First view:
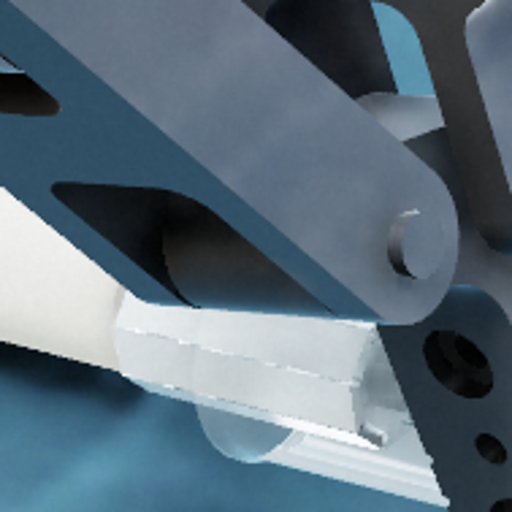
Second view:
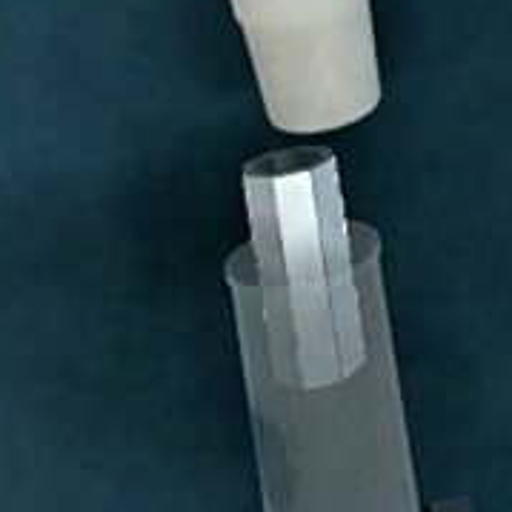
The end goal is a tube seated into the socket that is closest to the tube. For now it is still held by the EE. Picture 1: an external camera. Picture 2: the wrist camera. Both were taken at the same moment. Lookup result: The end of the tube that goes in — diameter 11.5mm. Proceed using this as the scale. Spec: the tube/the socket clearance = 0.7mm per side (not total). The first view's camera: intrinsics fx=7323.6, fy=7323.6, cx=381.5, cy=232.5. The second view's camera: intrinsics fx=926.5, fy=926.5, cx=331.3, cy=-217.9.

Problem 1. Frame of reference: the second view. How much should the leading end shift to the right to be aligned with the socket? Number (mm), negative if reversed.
6

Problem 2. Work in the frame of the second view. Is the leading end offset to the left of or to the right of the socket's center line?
Left

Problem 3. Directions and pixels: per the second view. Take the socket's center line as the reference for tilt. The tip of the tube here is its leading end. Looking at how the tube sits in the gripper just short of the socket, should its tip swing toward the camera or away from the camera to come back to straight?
Its tip should swing 8° toward the camera.

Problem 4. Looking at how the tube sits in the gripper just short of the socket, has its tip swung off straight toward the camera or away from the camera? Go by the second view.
Its tip has swung 8° away from the camera.

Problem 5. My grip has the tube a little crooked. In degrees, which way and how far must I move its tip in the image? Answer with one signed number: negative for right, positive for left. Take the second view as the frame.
3°

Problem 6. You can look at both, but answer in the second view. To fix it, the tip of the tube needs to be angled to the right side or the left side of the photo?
It needs to be angled to the left side.

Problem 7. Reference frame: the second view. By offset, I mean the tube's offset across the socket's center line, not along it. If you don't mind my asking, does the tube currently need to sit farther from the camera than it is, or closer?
farther

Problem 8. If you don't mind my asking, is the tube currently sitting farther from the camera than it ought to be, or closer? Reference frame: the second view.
closer

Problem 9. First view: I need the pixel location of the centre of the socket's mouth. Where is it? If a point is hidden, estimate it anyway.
(153, 292)

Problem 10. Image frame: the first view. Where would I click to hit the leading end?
(158, 320)

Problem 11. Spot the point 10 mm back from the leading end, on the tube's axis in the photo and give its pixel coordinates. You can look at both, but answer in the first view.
(253, 343)

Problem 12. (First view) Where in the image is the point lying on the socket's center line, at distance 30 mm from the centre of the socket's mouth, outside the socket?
(452, 394)

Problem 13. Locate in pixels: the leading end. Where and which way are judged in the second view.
(288, 161)

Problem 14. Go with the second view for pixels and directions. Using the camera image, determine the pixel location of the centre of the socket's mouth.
(325, 108)

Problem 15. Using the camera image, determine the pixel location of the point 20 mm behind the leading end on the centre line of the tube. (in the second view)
(313, 325)

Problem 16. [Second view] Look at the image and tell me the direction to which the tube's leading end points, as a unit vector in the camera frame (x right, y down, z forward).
[-0.16, -0.98, 0.10]

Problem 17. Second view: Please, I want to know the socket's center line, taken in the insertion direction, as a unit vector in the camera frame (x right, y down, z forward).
[-0.20, -0.98, -0.04]

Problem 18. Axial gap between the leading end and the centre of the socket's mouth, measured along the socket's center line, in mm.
5 mm

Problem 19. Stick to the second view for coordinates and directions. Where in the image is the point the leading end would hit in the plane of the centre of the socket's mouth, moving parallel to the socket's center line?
(280, 126)

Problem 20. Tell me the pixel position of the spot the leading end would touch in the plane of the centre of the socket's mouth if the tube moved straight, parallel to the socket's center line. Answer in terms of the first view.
(113, 304)
